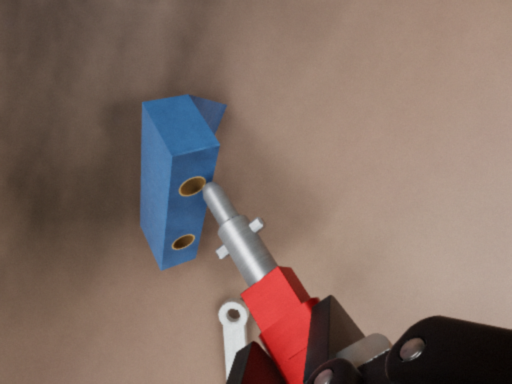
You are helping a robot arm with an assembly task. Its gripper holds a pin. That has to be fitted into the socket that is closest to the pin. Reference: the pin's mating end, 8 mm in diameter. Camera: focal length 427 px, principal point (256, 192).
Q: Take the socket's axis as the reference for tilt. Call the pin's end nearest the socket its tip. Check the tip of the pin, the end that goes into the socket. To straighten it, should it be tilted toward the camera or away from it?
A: Away from it
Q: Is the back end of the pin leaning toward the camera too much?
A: No
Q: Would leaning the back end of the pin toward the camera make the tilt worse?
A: No
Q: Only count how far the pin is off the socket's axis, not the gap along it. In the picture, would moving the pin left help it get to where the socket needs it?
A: Yes
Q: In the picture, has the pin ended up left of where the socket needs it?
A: No
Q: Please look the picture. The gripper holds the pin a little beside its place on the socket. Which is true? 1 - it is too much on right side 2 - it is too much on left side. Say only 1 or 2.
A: 1
